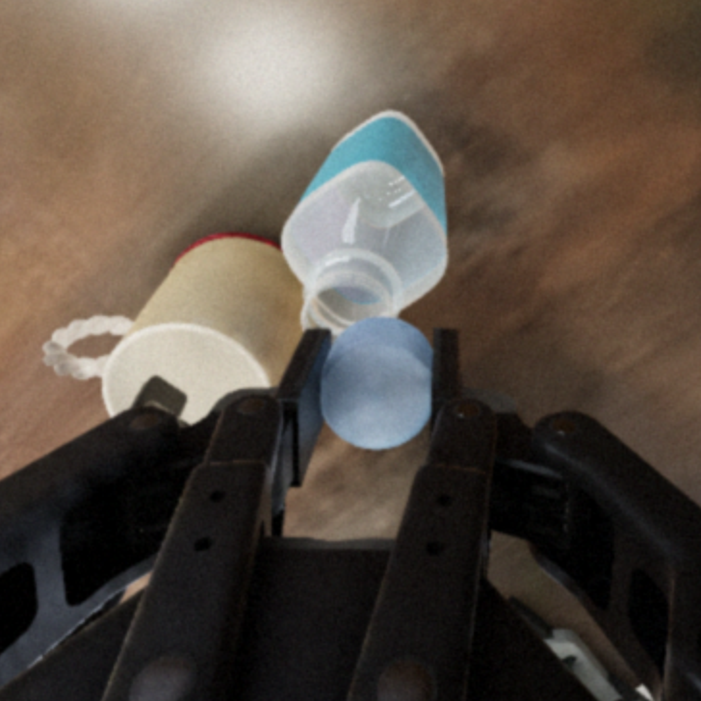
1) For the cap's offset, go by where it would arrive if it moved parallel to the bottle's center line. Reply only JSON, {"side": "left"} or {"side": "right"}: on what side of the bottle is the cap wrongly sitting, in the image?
{"side": "right"}
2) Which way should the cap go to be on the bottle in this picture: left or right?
left
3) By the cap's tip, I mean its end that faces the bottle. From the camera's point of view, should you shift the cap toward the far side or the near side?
The near side
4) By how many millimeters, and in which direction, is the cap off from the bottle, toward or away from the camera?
5.2 mm away from the camera
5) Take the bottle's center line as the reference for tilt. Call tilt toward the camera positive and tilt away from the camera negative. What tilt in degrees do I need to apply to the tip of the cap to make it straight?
+12°
